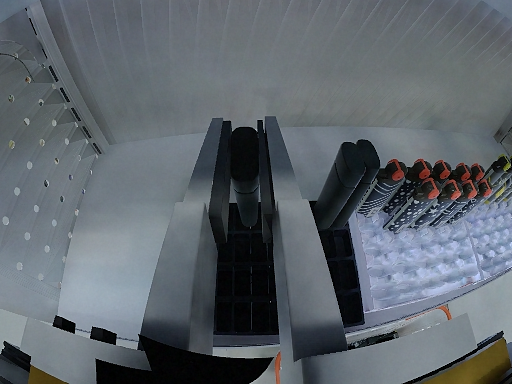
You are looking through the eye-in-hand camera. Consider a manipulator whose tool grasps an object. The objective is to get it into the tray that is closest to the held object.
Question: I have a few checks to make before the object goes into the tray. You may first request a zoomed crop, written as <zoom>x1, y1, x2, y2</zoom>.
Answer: <zoom>80, 60, 330, 310</zoom>
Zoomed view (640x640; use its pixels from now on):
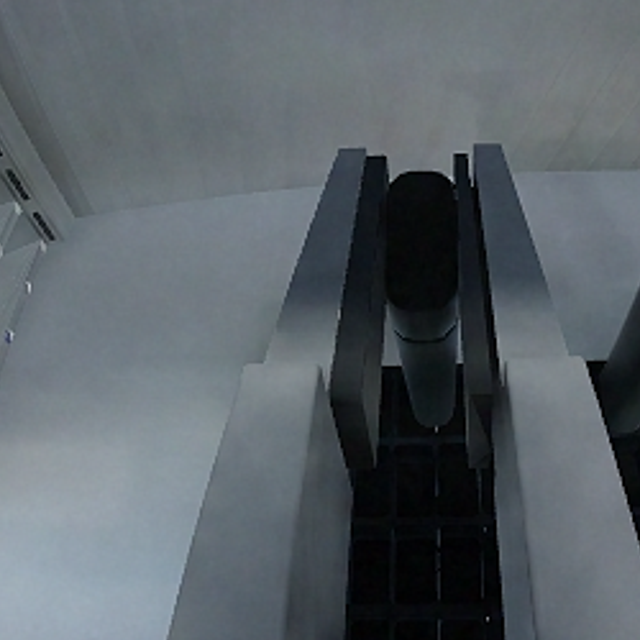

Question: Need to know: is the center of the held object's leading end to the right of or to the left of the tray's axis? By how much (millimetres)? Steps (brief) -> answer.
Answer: Leading end at (433, 385), tray at (436, 402)
Gap along the axis ≈ 15.3 mm
Pushed straight in, it lands at (435, 412)
Its miss has a component of 1.4 px to the left
Scale that way ≈ 3.59 px/mm
Offset = 1.4 / 3.59 = 0.4 mm
Final answer: left, 0.4 mm

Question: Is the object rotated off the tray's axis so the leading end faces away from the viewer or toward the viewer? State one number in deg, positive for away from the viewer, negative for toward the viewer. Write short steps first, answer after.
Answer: If it were straight, the object would be seen about 29° from end-on
It's seen about 15° from end-on
Its upper end leans 29 - 15 = 14° toward the viewer, so its leading end points away from the viewer
Final answer: 14

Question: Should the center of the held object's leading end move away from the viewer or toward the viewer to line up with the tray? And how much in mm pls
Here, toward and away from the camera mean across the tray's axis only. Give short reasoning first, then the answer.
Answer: Leading end at (433, 385), tray at (436, 402)
Gap along the axis ≈ 15.3 mm
Pushed straight in, it lands at (435, 412)
Its miss has a component of 9.8 px toward the viewer
Scale that way ≈ 3.19 px/mm
Offset = 9.8 / 3.19 = 3.1 mm
Final answer: away, 3.1 mm
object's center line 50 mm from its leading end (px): (427, 314)
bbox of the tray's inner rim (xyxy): [267, 365, 608, 438]
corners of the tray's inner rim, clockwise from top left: (276, 372), (597, 365), (608, 431), (267, 438)
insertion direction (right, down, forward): [0.02, 0.55, 0.83]
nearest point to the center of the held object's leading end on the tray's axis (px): (433, 375)
